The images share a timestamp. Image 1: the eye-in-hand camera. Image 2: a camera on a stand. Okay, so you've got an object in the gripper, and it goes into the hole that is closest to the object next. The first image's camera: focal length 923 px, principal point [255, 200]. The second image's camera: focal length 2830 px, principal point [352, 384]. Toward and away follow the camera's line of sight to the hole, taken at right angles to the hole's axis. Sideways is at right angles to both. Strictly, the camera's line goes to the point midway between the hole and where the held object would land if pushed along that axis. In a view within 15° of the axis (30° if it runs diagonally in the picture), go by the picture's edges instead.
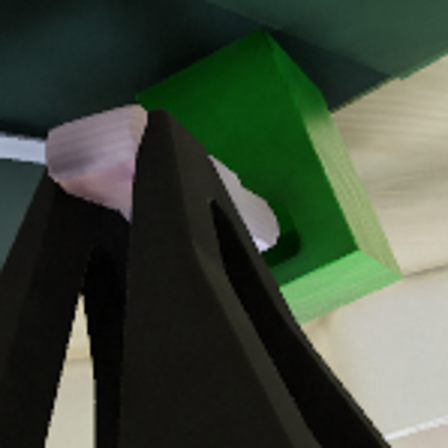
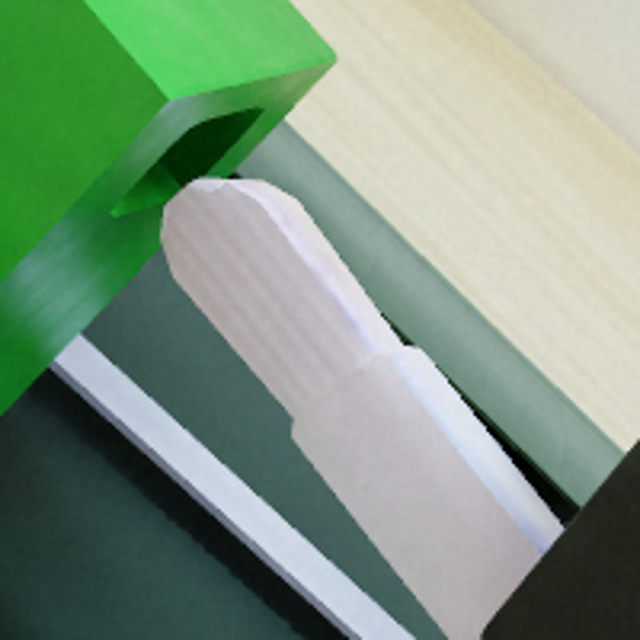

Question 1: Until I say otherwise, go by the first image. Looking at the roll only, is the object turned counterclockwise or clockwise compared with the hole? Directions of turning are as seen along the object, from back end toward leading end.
clockwise
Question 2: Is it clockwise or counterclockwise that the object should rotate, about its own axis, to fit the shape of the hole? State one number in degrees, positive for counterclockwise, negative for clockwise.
13
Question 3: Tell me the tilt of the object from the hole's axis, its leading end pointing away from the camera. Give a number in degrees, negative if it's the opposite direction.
-2
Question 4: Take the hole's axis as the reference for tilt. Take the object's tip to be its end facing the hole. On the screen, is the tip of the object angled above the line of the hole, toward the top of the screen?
No
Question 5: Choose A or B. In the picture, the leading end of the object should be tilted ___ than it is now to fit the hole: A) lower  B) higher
B
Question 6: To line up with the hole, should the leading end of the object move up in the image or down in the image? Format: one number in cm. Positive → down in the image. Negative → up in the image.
0.01
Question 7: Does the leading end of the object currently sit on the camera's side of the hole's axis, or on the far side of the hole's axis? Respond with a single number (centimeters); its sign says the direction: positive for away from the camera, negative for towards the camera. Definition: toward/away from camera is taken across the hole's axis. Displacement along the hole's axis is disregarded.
0.22
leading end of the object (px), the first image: [248, 234]
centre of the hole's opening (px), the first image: [261, 241]
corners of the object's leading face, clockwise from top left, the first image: [216, 224], [276, 210], [281, 244], [220, 258]
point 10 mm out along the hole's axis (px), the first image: [243, 233]
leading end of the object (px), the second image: [201, 194]
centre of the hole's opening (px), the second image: [188, 161]
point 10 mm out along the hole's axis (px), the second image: [266, 251]
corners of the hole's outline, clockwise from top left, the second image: [191, 123], [273, 102], [185, 195], [100, 221]
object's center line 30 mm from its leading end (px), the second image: [423, 476]
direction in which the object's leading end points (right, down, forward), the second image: [-0.61, -0.78, 0.12]
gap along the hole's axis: 0.24 cm
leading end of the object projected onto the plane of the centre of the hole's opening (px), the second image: [183, 172]
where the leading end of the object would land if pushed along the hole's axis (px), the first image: [252, 236]
